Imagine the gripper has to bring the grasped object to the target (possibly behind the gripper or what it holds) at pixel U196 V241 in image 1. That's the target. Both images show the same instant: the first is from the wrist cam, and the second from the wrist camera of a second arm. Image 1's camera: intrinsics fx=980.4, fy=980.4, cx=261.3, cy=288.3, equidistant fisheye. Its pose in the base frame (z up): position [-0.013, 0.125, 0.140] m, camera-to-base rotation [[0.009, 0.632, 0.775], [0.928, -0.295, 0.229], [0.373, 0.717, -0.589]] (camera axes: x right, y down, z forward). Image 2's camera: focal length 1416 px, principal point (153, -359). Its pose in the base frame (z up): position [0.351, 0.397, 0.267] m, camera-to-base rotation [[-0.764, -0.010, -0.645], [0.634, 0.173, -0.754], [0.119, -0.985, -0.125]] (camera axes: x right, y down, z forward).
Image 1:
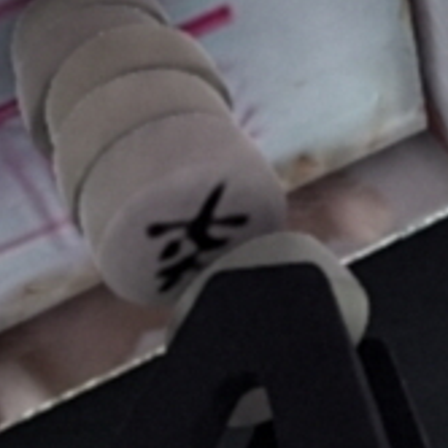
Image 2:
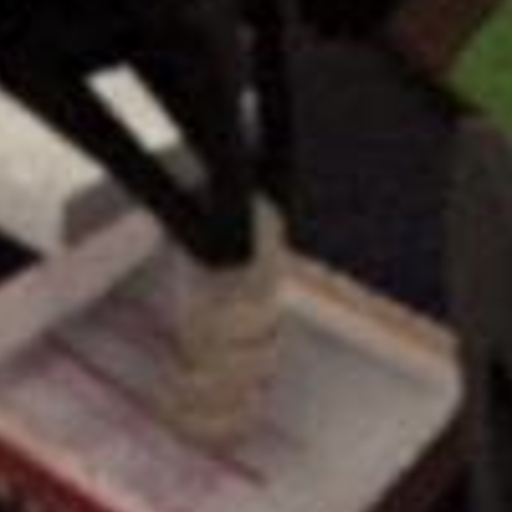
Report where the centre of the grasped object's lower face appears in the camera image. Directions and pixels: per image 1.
(246, 305)

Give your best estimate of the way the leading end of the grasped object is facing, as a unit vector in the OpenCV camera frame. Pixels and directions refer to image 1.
[-0.54, -0.64, 0.54]

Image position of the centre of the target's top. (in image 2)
(238, 246)

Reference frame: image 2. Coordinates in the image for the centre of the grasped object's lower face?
(225, 247)

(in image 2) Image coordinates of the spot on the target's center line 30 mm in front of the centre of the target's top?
(252, 142)

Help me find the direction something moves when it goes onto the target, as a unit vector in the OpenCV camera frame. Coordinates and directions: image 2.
[-0.12, 0.98, 0.13]

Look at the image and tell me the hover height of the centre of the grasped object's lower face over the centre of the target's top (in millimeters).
4.9

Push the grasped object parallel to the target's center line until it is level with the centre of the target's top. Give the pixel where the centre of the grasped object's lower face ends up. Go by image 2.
(223, 265)

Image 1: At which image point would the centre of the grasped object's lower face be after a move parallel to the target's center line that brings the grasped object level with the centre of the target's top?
(233, 280)

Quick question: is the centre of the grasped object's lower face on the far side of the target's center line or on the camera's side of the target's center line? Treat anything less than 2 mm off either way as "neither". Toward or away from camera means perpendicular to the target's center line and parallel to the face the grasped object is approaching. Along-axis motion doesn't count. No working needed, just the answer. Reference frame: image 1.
Far side

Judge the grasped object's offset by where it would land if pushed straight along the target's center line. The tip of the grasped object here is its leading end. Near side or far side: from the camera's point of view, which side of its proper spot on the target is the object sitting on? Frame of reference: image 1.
Far side

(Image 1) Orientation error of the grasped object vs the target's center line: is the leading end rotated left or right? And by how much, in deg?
11 degrees left
